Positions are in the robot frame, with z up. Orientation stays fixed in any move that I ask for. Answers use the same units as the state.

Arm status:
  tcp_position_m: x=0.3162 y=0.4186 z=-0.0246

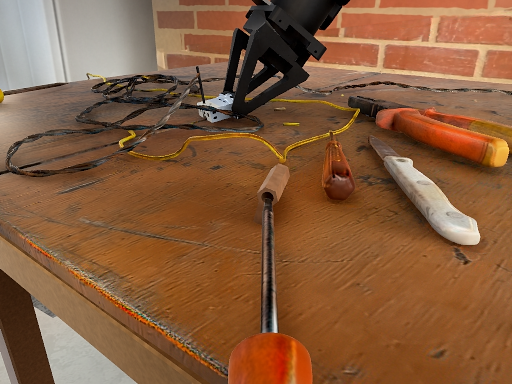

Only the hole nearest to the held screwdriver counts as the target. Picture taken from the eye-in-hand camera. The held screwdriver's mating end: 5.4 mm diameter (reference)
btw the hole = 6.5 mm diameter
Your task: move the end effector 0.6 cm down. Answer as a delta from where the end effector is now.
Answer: x=0.0000 y=0.0000 z=-0.0060
